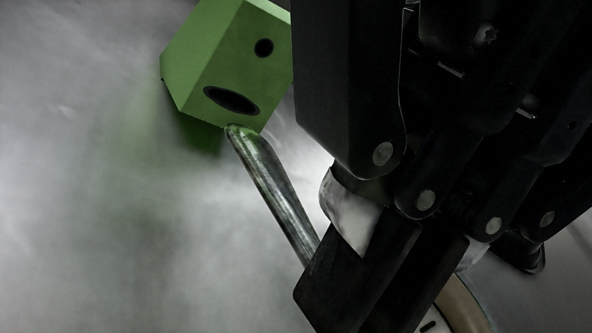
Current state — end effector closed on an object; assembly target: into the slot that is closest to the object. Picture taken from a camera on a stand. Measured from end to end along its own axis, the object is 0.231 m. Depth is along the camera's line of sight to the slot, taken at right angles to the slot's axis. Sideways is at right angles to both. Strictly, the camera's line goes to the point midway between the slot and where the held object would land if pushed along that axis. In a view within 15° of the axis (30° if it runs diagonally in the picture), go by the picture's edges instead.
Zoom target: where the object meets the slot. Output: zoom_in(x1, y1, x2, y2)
zoom_in(130, 20, 360, 250)
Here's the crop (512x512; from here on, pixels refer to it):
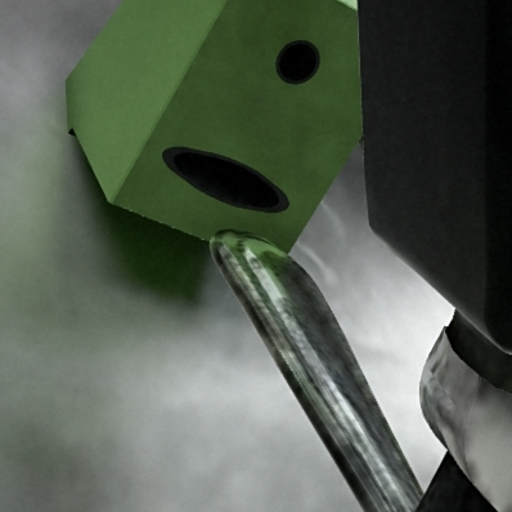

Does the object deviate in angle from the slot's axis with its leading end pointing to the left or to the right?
Right

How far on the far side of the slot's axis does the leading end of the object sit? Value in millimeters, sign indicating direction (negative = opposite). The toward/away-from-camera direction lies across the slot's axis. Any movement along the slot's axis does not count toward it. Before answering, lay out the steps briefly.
Leading end at (249, 237), slot at (227, 180)
Gap along the axis ≈ 15.9 mm
Pushed straight in, it lands at (223, 196)
Its miss has a component of 11.0 px further from the camera
Scale that way ≈ 4.67 px/mm
Offset = 11.0 / 4.67 = 2.4 mm
Answer: 2.4

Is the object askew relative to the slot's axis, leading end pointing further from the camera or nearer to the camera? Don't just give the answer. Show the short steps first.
Leading end at (249, 237)
50 mm back along its center line: (345, 415)
If it were straight, that would be at (350, 400)
The difference has a component of 10.3 px further from the camera
At about 5.0 px/mm, that's 10.3 / 5.0 = 2.1 mm
Its back end leans asin(2.1 / 50) = 2° that way, so its leading end points nearer to the camera
Answer: Nearer

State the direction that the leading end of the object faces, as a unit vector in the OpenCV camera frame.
[-0.35, -0.57, 0.74]

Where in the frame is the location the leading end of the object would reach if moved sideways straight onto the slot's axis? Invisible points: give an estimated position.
(253, 221)
